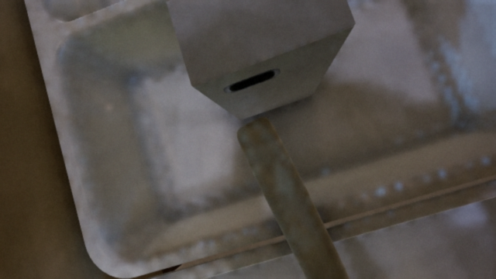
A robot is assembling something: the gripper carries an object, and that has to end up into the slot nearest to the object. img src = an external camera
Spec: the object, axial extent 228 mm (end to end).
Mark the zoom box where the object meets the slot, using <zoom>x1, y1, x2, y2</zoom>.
<zoom>170, 10, 410, 250</zoom>
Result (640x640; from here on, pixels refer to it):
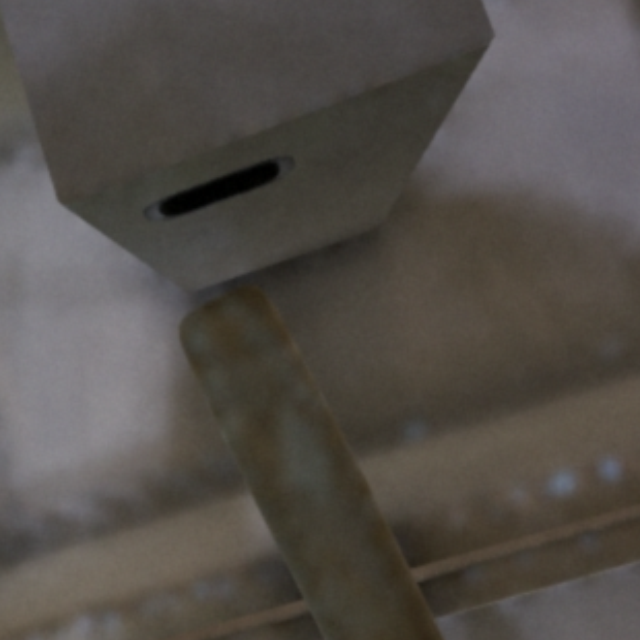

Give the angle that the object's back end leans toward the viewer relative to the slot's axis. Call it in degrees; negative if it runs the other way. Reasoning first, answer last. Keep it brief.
If it were straight, the object would be seen about 81° from end-on
It's seen about 73° from end-on
Its back end leans 81 - 73 = 8° toward the viewer, so its leading end points away from the viewer
So: 8

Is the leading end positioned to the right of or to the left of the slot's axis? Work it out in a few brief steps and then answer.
Leading end at (214, 300), slot at (218, 190)
Gap along the axis ≈ 12.8 mm
Pushed straight in, it lands at (188, 218)
Its miss has a component of 37.4 px to the left
Scale that way ≈ 7.09 px/mm
Offset = 37.4 / 7.09 = 5.3 mm
So: Left

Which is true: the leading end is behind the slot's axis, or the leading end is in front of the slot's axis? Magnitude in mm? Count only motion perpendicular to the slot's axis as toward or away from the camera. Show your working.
Leading end at (214, 300), slot at (218, 190)
Gap along the axis ≈ 12.8 mm
Pushed straight in, it lands at (188, 218)
Its miss has a component of 16.4 px away from the viewer
Scale that way ≈ 2.27 px/mm
Offset = 16.4 / 2.27 = 7.2 mm
So: 7.2 mm behind

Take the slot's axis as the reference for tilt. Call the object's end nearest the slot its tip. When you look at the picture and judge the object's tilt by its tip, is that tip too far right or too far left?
The tip is too far left.

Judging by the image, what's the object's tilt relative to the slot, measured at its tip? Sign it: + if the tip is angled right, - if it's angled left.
-8°
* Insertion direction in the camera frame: [-0.30, -0.95, 0.08]
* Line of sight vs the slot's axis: 71 degrees
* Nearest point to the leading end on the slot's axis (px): (248, 280)
